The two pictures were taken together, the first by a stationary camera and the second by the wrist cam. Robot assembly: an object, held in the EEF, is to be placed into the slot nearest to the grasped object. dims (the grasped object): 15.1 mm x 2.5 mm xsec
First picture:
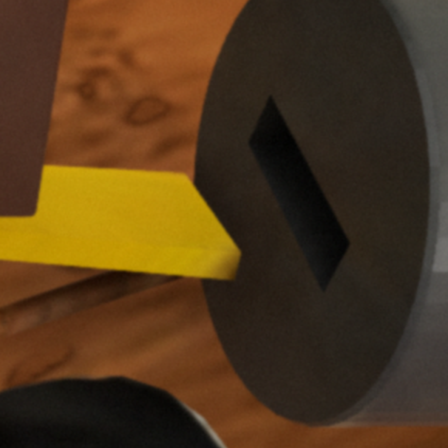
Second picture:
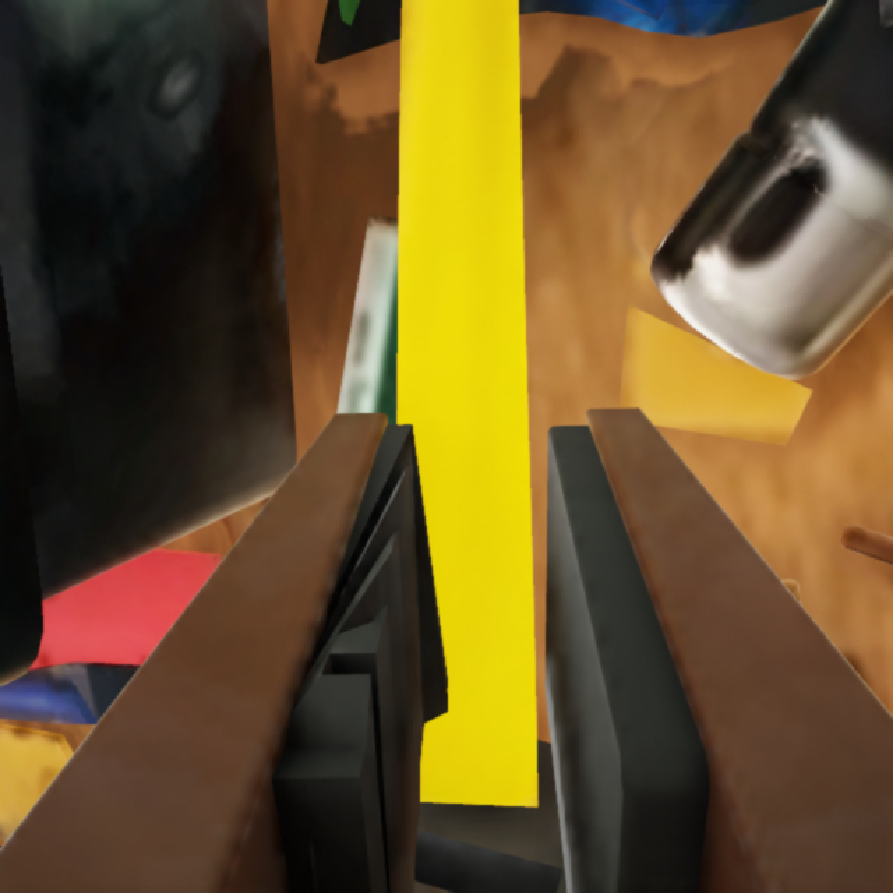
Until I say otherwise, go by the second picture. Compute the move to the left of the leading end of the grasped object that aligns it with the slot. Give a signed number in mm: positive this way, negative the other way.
0.4
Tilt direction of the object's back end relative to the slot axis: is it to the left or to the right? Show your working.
Leading end at (465, 794)
50 mm back along its center line: (464, 341)
If it were straight, that would be at (409, 343)
The difference has a component of 54.9 px to the right
At about 12.7 px/mm, that's 54.9 / 12.7 = 4.3 mm
Its back end leans asin(4.3 / 50) = 5° that way, so its leading end points to the left
Answer: Right
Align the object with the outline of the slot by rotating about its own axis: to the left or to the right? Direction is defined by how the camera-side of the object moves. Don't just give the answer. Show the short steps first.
Across its leading end, its midline runs from (394, 791) to (537, 797)
Matched to the slot, that would run from (400, 774) to (534, 815)
So it's rolled about 18° to the right
Answer: Left
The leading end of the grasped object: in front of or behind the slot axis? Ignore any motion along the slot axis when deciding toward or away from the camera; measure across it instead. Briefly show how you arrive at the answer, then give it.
The second picture: leading end at (465, 794), slot at (471, 869)
The first picture: leading end at (208, 224), slot at (295, 190)
Let g be the gap along the axis, d the offset away from the second picture's camera, and s the offset to the right in the second picture
s ≈ 0.4 mm
In the second picture it looks 7.0 mm out along the axis: 0.6 g + 0.8 d = 7.0
In the first picture it looks 7.1 mm out along the axis: 0.87 g + 0.14 d + 0.47 s = 7.1
Solving: g = 7.4 mm, d = 3.2 mm
Answer: Behind
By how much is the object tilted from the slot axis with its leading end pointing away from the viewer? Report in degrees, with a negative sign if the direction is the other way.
1
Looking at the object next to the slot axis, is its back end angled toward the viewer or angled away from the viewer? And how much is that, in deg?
Toward, 1 degree
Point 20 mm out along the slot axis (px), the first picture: (76, 183)
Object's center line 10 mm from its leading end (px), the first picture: (95, 216)
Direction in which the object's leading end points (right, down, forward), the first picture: [0.98, 0.08, 0.16]
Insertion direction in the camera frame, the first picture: [0.97, 0.04, 0.24]
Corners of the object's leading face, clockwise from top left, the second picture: (396, 781), (536, 787), (537, 807), (393, 801)
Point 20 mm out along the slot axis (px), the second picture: (453, 728)
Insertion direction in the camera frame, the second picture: [0.10, 0.90, 0.42]
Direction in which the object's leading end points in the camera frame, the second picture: [0.01, 0.90, 0.43]
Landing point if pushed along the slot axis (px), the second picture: (471, 841)
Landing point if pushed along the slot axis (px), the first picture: (286, 226)
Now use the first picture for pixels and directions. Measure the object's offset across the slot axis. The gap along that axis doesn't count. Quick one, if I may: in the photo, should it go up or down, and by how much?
Up, 3.1 mm
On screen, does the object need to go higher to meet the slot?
Yes
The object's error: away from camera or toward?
Away from the camera.
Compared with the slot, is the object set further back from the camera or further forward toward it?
Further back
